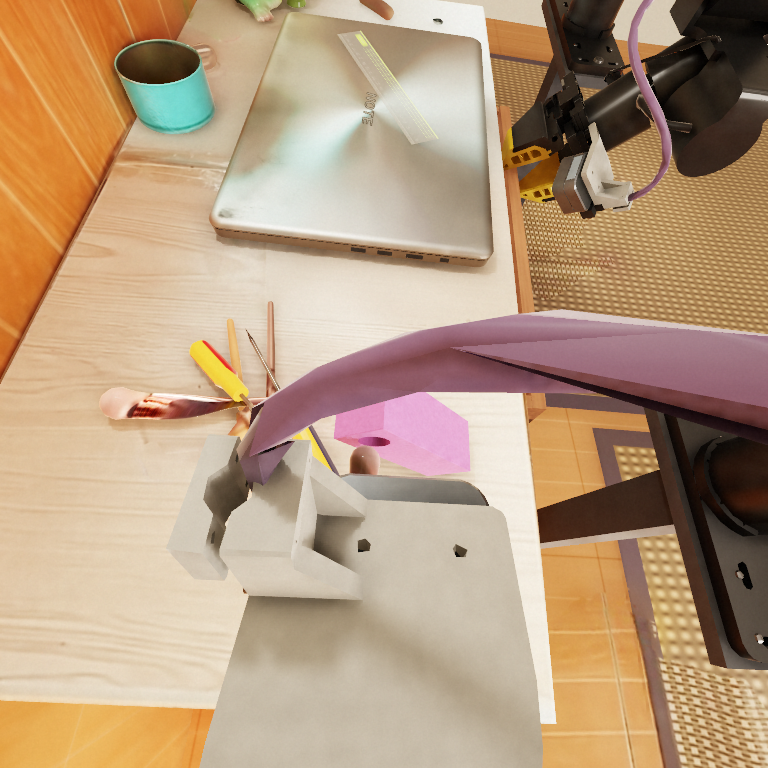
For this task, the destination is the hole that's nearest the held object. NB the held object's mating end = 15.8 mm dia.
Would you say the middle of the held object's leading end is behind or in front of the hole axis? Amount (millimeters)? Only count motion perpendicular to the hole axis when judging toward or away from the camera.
0 mm
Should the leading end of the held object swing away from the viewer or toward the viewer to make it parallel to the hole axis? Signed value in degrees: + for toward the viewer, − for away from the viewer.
7
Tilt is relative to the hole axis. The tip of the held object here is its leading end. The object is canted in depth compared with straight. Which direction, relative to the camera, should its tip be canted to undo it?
Toward the camera
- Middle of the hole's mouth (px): (374, 441)
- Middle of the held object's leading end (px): (365, 446)
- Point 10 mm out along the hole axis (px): (373, 460)
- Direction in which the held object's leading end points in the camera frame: [0.03, -0.84, 0.54]
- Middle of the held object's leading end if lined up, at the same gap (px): (373, 447)
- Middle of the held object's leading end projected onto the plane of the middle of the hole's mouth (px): (366, 441)
